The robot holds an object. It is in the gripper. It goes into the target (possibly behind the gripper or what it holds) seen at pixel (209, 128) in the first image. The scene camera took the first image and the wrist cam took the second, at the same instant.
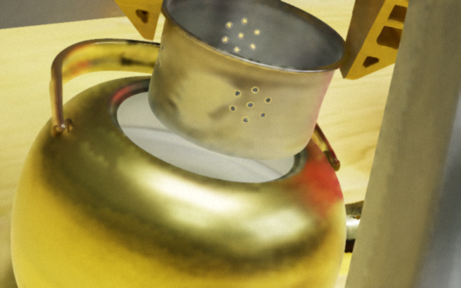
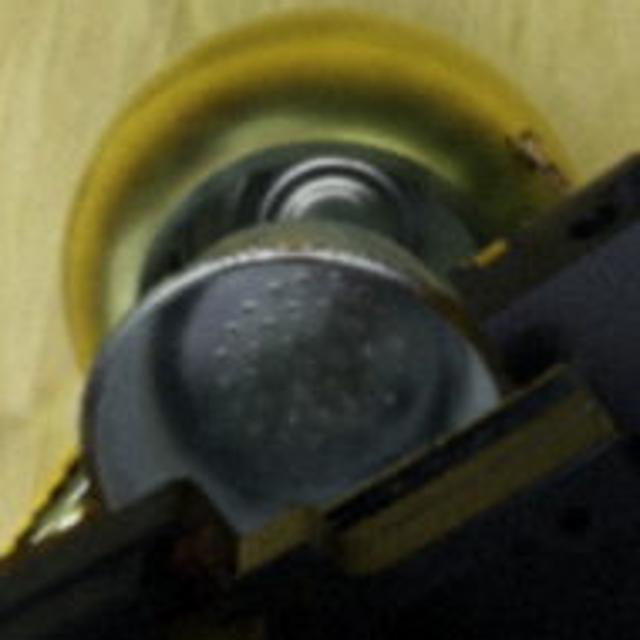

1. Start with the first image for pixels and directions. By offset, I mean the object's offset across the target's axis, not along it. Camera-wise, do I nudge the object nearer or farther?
nearer

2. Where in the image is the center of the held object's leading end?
x=226, y=123

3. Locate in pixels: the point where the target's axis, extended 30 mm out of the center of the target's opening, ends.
x=229, y=59

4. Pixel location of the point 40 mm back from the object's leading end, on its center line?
x=253, y=31

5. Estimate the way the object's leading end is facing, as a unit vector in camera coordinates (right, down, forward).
[-0.26, 0.86, 0.43]

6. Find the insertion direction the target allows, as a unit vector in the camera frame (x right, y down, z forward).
[-0.26, 0.86, 0.43]

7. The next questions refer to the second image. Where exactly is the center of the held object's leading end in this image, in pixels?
x=308, y=367

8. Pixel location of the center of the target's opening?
x=325, y=333

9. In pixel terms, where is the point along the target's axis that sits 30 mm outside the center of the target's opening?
x=320, y=387

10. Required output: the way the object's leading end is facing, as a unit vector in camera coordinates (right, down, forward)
[0.03, -0.14, 0.99]

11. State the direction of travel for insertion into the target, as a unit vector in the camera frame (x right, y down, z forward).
[0.04, -0.14, 0.99]

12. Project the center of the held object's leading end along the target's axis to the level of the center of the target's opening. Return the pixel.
x=308, y=364

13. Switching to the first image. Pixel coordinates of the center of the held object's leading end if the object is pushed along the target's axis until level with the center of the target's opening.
x=225, y=127

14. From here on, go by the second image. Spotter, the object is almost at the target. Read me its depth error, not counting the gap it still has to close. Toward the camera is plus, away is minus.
-7.2 mm

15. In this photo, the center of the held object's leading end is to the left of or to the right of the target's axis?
left

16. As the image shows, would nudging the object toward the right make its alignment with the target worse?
No
